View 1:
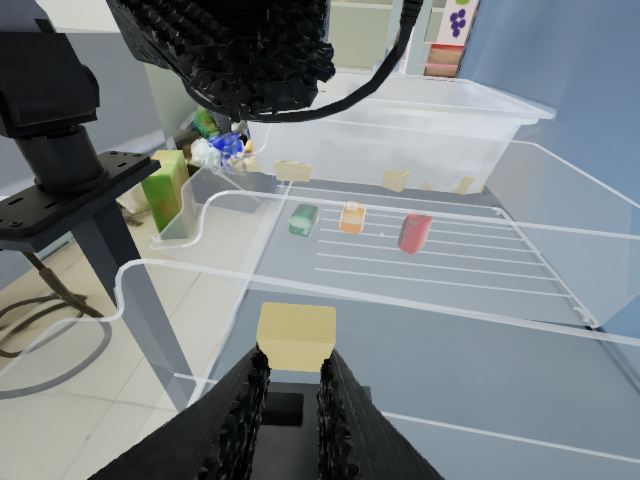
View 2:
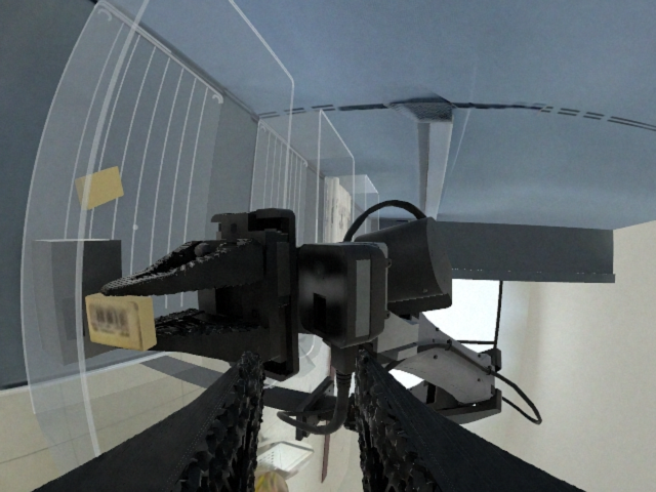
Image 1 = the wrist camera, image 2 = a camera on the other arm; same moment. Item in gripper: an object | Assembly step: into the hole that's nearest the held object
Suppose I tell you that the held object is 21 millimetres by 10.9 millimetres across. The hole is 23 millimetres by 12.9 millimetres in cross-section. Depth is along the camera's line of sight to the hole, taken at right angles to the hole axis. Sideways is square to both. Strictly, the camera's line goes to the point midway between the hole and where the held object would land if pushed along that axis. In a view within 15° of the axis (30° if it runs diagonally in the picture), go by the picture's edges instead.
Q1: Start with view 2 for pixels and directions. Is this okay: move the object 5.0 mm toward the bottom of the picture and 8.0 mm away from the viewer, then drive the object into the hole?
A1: Not yet. Swing the object's rear end 9 deg toward the bottom of the picture and 13 deg toward the viewer, pivoting on its leading end. Then make that move, and push it straight in.

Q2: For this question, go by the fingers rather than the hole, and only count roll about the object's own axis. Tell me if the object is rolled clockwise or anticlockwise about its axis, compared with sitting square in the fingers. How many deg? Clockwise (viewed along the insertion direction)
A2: 0 deg
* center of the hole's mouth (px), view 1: (275, 408)
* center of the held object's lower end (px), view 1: (296, 355)
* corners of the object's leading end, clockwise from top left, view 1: (269, 338), (325, 341), (324, 373), (264, 369)
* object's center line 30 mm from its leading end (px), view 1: (297, 324)
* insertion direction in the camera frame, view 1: [-0.05, 0.80, 0.60]
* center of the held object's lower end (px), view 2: (94, 316)
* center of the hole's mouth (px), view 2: (73, 318)
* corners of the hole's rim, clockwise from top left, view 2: (61, 299), (81, 296), (85, 336), (67, 341)
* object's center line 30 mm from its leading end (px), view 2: (144, 324)
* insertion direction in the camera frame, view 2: [-0.95, -0.04, 0.30]
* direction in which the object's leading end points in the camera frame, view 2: [-1.00, 0.00, 0.04]
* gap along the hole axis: 33.7 mm
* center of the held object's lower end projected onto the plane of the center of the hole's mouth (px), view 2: (65, 304)
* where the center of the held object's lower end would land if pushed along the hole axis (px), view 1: (296, 397)

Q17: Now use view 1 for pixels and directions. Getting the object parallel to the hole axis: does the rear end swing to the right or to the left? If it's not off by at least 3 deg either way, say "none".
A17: none
